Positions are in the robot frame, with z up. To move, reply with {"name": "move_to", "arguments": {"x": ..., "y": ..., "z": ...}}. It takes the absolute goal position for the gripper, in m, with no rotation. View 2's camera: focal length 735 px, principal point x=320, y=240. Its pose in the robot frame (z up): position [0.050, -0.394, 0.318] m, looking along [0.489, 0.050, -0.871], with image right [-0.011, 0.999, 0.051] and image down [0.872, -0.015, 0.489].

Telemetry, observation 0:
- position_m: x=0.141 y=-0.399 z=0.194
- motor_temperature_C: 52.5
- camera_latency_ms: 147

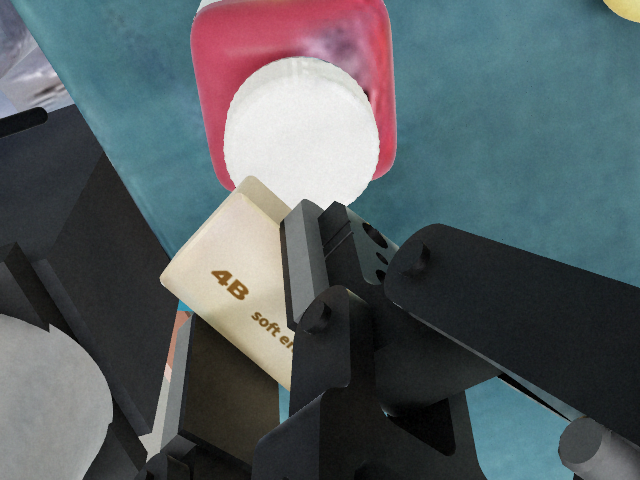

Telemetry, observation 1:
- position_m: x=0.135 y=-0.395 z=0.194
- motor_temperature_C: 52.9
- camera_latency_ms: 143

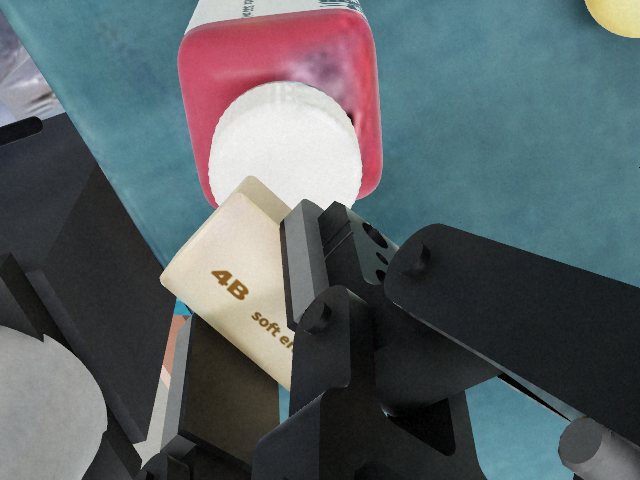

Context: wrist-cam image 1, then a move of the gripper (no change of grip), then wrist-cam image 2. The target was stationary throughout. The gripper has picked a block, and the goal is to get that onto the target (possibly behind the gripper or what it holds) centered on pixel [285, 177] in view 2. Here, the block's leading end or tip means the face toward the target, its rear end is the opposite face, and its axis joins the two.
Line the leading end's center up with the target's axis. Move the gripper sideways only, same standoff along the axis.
{"name": "move_to", "arguments": {"x": 0.127, "y": -0.394, "z": 0.194}}
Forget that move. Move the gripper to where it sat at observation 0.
{"name": "move_to", "arguments": {"x": 0.141, "y": -0.399, "z": 0.194}}
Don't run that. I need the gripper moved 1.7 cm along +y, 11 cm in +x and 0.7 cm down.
{"name": "move_to", "arguments": {"x": 0.245, "y": -0.378, "z": 0.187}}
